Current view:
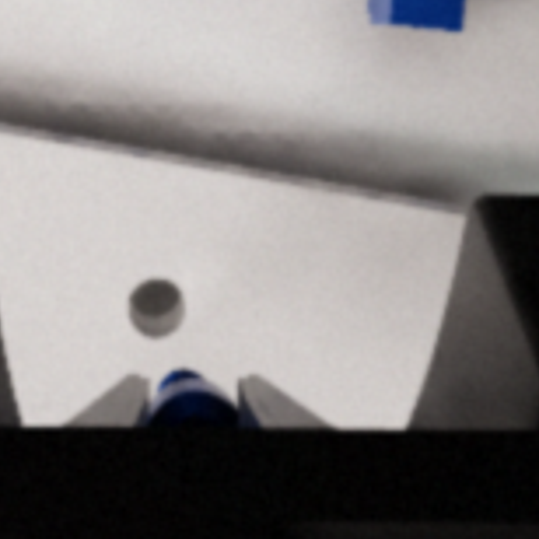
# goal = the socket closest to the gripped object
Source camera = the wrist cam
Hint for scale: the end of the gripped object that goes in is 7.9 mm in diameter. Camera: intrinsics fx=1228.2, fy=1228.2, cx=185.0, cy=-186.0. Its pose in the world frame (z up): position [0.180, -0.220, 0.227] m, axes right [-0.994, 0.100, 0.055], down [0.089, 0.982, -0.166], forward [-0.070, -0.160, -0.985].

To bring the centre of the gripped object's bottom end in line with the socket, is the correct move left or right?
Left
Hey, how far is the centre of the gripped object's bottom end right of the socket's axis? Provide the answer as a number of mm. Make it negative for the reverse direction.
+2.8
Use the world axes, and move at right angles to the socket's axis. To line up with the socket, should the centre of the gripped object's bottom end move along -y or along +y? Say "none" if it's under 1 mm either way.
-y
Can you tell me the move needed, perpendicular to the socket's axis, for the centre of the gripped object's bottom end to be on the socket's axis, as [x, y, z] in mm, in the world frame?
[2.2, -6.3, 0.0]
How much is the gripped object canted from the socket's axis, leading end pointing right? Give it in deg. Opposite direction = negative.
0
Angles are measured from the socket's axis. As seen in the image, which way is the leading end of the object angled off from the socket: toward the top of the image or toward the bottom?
bottom
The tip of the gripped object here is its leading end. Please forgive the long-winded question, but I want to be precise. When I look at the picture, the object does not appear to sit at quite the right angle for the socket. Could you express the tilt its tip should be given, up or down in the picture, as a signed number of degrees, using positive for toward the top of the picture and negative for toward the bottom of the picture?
+5°
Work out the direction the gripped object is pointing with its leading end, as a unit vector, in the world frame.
[0.01, 0.09, -1.00]
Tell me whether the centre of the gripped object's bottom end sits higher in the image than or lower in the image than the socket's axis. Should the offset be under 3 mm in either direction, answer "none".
Lower
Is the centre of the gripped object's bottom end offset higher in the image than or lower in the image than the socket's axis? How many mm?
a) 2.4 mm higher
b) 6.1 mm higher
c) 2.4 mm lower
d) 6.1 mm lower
d
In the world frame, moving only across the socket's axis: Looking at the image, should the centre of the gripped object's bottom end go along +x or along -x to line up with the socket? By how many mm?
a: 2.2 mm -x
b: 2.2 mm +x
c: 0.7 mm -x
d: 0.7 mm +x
b
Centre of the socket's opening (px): (157, 308)
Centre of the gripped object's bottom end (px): (183, 399)
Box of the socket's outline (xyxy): [128, 278, 185, 338]
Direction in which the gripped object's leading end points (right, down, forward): [-0.05, 0.26, 0.97]
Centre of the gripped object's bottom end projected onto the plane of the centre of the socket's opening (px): (174, 347)
